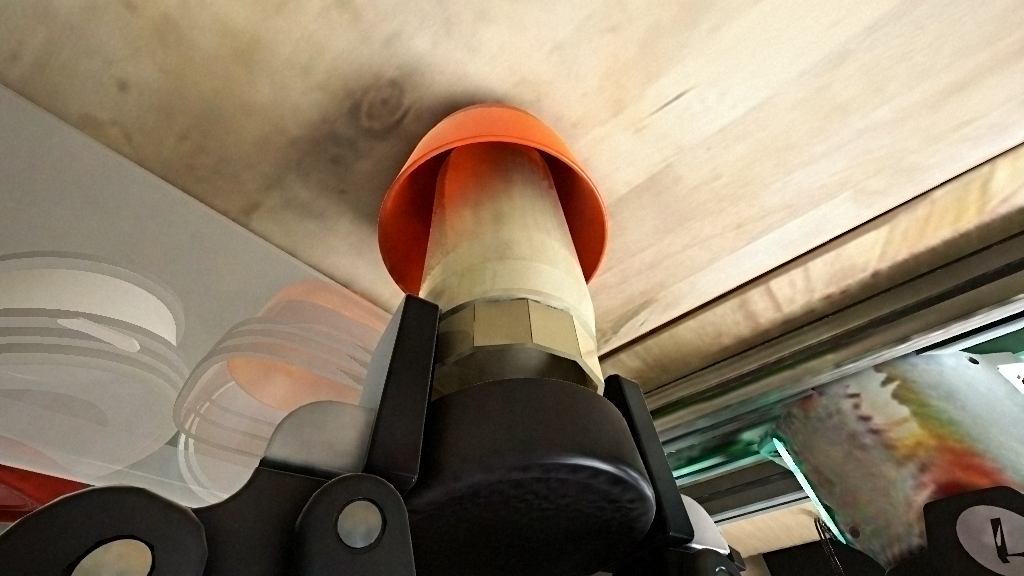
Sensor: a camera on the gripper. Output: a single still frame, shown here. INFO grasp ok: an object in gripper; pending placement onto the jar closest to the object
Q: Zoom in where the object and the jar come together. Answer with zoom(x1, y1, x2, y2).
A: zoom(350, 176, 750, 576)
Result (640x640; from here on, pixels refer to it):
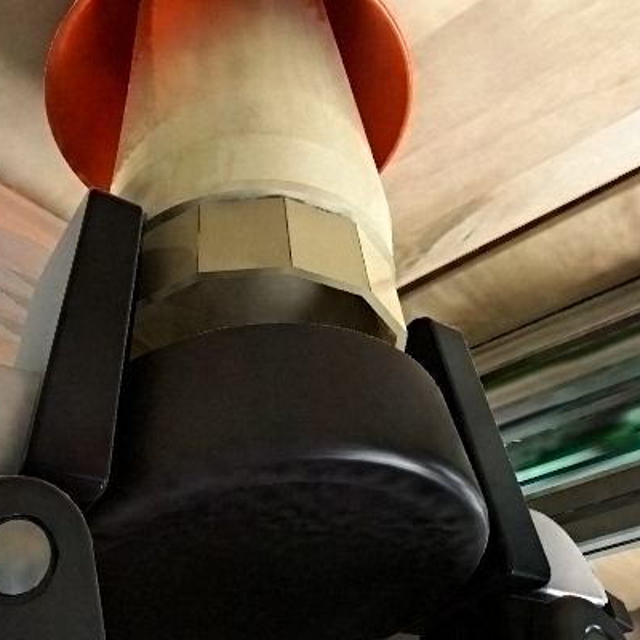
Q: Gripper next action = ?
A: Swing the object's back end 3° left and 7° to the far side, pivoting on its leading end. Then guide it straight on.
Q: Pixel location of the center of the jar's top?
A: (254, 368)
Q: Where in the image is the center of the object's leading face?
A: (255, 454)
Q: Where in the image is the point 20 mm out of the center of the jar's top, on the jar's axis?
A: (261, 520)
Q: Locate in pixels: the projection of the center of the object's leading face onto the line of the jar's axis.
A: (258, 452)
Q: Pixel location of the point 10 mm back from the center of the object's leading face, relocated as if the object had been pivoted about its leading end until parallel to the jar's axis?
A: (259, 540)
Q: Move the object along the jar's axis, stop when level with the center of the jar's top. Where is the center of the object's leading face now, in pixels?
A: (251, 370)
